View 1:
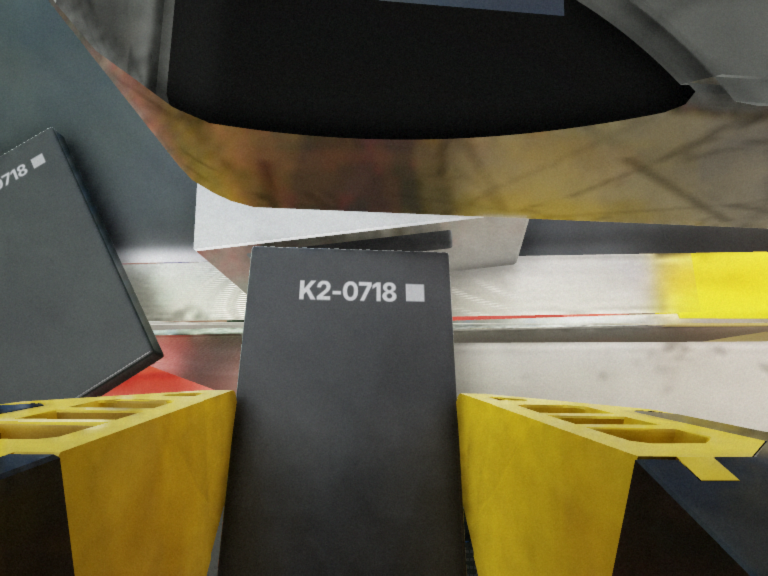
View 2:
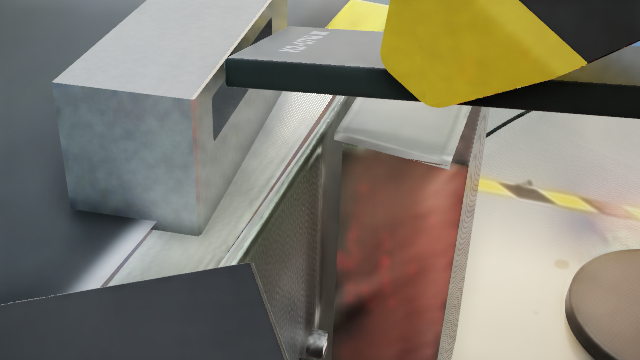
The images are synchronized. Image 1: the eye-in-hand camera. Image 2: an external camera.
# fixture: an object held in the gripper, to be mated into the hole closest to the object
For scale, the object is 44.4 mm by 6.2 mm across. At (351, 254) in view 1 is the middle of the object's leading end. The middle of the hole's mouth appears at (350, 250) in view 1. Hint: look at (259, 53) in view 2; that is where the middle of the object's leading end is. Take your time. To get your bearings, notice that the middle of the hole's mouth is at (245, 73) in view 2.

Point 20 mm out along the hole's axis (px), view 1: (355, 330)
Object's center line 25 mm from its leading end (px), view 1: (348, 359)
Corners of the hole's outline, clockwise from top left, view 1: (245, 253), (452, 229), (452, 247), (260, 269)
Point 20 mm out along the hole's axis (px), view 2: (329, 83)
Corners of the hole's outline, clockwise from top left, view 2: (271, 15), (271, 54), (213, 142), (211, 97)
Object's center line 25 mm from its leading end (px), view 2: (365, 60)
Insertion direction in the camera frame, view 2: [-0.98, -0.13, 0.16]
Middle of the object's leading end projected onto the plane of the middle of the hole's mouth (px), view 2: (246, 52)
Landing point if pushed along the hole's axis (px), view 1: (350, 241)
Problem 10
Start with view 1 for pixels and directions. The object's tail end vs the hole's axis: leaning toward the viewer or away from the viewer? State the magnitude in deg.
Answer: 4 degrees toward
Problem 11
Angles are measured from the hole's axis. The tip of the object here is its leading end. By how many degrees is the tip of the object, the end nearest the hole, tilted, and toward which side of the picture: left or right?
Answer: 4° to the right
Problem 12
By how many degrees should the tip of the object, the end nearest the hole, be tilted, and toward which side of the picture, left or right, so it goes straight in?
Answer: 4° to the left
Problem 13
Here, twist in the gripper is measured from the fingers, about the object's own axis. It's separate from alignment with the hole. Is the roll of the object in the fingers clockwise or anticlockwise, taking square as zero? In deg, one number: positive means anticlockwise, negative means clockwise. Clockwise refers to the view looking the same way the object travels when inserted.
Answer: 1
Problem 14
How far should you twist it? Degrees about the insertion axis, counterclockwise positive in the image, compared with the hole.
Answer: +12
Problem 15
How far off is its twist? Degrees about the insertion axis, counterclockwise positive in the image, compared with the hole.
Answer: -12
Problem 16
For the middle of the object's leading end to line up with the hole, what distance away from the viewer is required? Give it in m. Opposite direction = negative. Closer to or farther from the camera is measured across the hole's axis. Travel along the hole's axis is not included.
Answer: 0.0051
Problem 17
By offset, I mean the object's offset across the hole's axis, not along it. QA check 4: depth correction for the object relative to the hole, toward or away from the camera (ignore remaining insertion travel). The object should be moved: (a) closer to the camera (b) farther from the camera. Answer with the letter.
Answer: b
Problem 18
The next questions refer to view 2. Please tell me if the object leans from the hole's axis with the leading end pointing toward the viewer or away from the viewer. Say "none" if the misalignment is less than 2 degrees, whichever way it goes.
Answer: Away
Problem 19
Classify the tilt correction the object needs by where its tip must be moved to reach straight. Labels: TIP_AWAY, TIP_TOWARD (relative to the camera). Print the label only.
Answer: TIP_TOWARD
